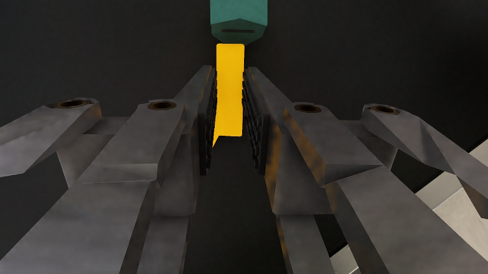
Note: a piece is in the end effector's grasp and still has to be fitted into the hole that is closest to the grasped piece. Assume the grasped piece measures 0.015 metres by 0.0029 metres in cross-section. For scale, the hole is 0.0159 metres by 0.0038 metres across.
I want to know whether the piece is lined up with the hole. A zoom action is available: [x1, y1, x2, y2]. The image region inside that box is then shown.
[140, 10, 300, 170]
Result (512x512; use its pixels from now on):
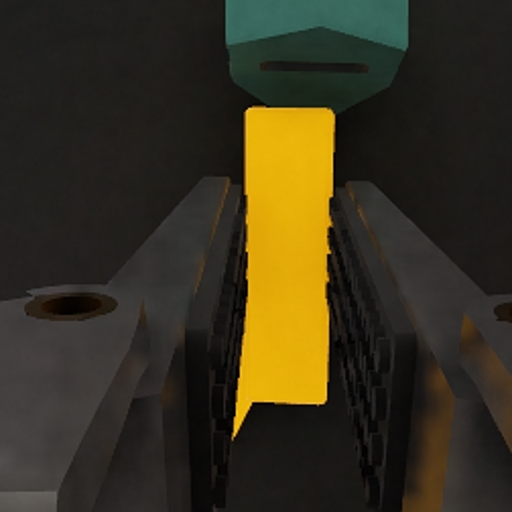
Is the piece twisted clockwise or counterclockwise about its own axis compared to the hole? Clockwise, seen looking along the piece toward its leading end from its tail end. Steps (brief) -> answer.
Across its leading end, its midline runs from (245, 107) to (333, 108)
Matched to the hole, that would run from (244, 106) to (333, 110)
So it's rolled about 9° counterclockwise
=> Counterclockwise
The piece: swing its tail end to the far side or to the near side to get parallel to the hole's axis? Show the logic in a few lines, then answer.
If it were straight, the piece would be seen about 73° from end-on
It's seen about 82° from end-on
Its tail end leans 82 - 73 = 9° to the far side, so its leading end points to the near side
=> Near side
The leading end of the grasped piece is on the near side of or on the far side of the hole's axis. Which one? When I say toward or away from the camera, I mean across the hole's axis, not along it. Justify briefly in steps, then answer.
Leading end at (289, 108), hole at (314, 66)
Gap along the axis ≈ 4.5 mm
Pushed straight in, it lands at (289, 81)
Its miss has a component of 14.3 px to the far side
Scale that way ≈ 2.19 px/mm
Offset = 14.3 / 2.19 = 6.5 mm
=> Far side
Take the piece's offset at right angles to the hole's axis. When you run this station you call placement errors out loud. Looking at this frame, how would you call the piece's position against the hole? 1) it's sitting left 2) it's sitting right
1
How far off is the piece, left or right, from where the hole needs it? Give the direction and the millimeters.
4.2 mm left
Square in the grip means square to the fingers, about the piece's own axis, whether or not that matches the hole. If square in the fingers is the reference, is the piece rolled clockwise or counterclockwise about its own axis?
Counterclockwise
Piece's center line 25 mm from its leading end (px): (287, 258)
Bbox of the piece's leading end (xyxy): [244, 106, 334, 110]
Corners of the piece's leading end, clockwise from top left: (244, 106), (333, 107), (334, 110), (247, 108)
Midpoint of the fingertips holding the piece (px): (287, 247)
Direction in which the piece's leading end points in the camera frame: [0.03, -0.97, -0.23]
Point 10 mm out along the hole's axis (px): (315, 130)
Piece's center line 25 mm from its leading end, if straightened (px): (290, 257)
